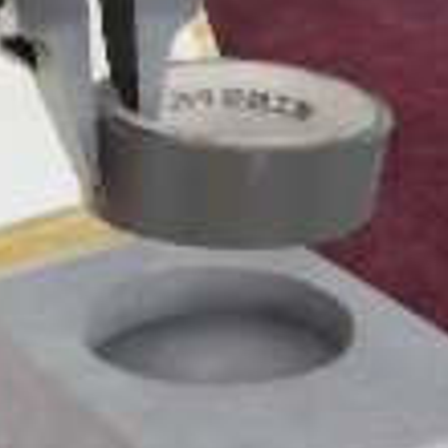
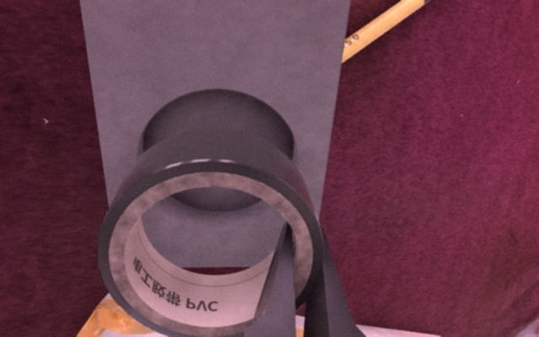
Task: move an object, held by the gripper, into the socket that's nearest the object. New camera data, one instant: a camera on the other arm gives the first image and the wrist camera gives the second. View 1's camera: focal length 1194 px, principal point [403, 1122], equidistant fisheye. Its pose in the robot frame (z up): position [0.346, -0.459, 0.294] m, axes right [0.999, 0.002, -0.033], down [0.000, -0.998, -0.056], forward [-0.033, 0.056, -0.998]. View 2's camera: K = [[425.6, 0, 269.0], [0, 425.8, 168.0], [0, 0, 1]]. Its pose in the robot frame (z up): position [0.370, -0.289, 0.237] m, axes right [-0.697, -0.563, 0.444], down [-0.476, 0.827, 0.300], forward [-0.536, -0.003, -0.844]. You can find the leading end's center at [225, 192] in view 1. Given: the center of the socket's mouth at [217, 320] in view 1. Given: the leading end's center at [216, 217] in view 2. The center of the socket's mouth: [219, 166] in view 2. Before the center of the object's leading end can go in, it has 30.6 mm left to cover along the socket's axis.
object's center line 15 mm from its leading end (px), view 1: [234, 127]
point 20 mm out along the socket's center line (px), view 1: [222, 238]
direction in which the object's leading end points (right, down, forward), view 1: [-0.19, 0.37, 0.91]
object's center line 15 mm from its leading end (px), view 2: [214, 247]
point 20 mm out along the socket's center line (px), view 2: [217, 196]
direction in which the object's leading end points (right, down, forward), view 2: [-0.08, -0.43, 0.90]
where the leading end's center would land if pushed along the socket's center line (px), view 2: [218, 167]
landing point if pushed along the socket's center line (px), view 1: [216, 318]
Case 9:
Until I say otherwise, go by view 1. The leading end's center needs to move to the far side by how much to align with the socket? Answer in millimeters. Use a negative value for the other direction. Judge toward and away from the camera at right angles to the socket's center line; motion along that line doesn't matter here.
-0.8
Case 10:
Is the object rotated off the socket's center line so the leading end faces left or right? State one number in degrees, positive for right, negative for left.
-2
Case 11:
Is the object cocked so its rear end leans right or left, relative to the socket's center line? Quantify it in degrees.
2 degrees right
